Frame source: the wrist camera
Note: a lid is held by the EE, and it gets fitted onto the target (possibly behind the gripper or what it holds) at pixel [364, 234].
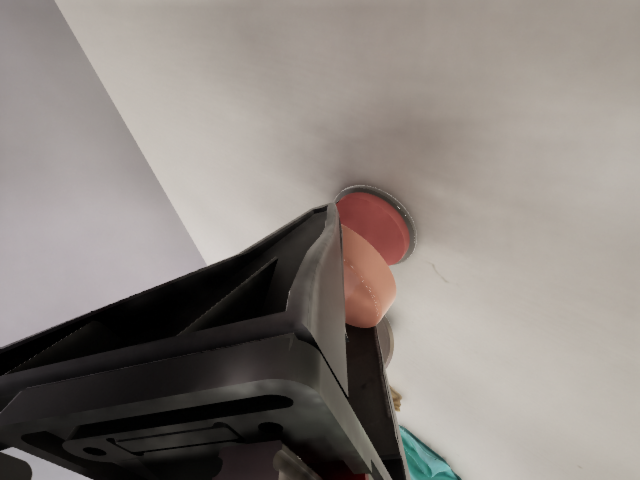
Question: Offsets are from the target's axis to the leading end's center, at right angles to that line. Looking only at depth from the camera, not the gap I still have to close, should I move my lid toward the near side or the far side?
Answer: Toward the far side.
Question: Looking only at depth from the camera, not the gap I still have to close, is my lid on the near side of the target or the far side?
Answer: It's on the near side.
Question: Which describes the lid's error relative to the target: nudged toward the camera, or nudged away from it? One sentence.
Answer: It's nudged toward the camera.
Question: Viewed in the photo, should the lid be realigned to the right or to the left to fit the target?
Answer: Left
